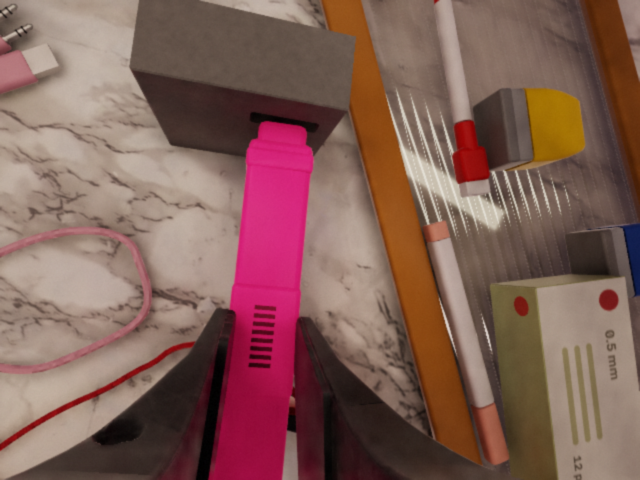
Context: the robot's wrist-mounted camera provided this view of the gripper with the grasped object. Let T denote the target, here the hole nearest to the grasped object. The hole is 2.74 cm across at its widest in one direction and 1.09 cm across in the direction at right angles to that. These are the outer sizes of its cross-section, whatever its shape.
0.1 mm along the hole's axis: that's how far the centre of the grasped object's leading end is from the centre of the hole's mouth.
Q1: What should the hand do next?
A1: Roll the grasped object 3.9 degrees clockwise, as seen from its back end. Move the grasped object 2 mm toward the camera. Then slide it straight in.
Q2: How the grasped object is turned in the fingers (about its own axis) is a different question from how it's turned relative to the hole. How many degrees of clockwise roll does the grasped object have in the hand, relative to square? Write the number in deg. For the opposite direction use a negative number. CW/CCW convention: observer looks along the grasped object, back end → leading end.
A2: -1.4
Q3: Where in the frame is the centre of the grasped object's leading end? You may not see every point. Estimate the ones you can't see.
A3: (283, 124)
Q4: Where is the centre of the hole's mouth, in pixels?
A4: (284, 122)
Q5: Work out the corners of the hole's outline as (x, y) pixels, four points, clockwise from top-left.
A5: (250, 111), (320, 124), (314, 133), (249, 121)
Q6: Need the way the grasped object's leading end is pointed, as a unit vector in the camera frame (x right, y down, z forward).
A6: [0.09, -0.99, 0.10]
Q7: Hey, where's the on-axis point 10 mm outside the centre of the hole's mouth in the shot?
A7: (281, 147)
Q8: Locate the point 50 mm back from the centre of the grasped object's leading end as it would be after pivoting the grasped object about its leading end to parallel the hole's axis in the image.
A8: (270, 247)
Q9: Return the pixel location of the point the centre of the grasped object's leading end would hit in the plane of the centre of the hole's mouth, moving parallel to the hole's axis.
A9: (283, 124)
